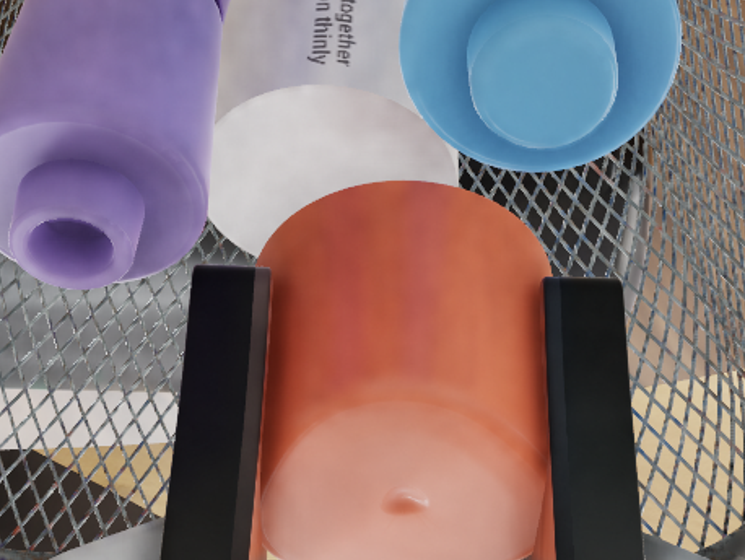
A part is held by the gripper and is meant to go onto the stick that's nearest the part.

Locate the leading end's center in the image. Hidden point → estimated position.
(402, 289)
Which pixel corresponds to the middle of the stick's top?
(326, 185)
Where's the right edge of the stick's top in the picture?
(458, 192)
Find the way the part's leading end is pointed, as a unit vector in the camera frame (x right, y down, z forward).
[-0.01, -0.70, 0.72]
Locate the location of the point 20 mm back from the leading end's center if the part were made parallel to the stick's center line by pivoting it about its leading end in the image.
(398, 465)
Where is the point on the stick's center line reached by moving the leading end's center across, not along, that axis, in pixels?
(318, 290)
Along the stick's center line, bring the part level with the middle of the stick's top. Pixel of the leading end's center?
(405, 184)
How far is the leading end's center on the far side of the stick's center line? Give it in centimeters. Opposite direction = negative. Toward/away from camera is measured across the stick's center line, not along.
-0.07
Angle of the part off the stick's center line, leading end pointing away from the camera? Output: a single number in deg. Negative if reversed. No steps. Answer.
2
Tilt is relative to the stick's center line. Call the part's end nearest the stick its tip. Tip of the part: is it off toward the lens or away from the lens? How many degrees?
Away from the lens, 2°
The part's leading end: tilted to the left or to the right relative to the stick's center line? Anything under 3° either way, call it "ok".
ok
